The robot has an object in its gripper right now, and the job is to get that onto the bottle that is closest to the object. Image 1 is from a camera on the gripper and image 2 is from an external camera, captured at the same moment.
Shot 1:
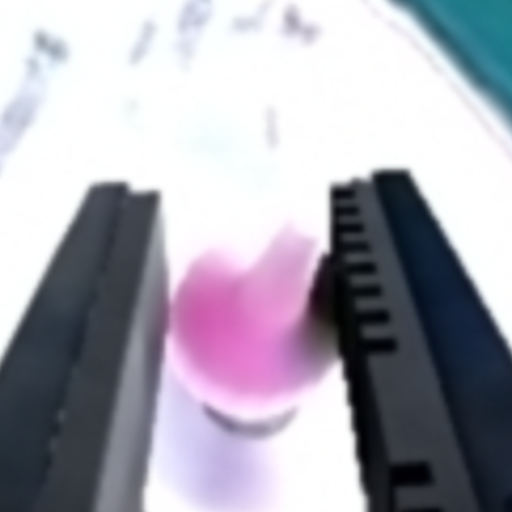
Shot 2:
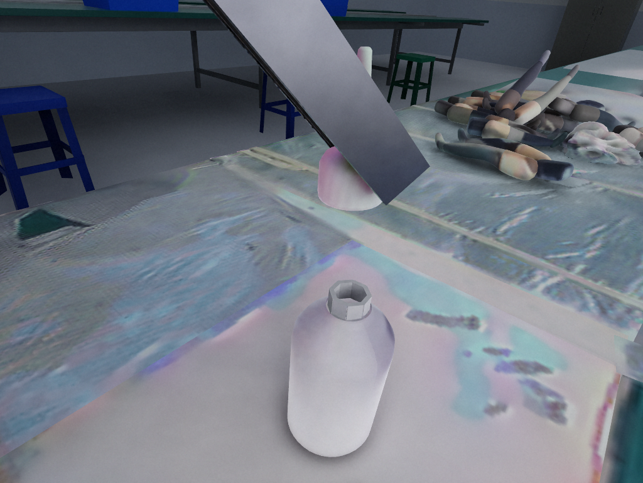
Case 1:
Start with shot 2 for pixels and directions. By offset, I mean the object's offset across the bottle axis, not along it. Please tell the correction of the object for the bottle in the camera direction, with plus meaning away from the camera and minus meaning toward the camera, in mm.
+1 mm

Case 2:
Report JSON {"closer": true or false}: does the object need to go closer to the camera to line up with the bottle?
{"closer": false}

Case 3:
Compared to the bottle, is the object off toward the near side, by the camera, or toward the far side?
Toward the near side, 1 mm.

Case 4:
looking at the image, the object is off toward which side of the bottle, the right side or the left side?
the left side

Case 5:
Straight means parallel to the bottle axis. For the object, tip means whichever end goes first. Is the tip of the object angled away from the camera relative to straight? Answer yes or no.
yes
